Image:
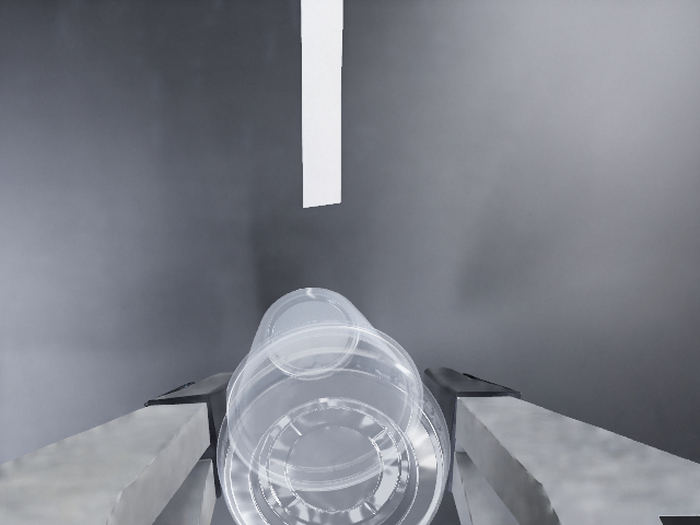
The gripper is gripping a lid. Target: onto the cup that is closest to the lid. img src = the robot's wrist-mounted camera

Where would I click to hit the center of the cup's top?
[325, 413]
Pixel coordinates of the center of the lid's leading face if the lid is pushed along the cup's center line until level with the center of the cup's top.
[327, 422]
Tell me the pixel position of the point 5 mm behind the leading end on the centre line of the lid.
[334, 469]
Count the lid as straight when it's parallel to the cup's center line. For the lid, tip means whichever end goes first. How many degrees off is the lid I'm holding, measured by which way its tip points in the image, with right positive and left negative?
5°
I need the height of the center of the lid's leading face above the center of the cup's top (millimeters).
11.8 mm
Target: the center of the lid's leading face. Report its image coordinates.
[334, 457]
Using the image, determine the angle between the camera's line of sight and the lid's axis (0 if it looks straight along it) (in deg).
28 deg
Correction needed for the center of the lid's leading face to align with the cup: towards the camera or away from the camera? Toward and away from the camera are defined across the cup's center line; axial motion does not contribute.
towards
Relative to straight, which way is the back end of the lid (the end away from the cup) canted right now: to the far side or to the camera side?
Camera side
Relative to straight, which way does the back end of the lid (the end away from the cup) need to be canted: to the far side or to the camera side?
Far side
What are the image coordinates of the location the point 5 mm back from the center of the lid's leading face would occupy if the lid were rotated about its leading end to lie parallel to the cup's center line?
[337, 473]
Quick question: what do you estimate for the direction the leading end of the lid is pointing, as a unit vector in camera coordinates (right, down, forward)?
[-0.03, -0.21, 0.98]
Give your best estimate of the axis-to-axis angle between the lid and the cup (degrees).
13 deg
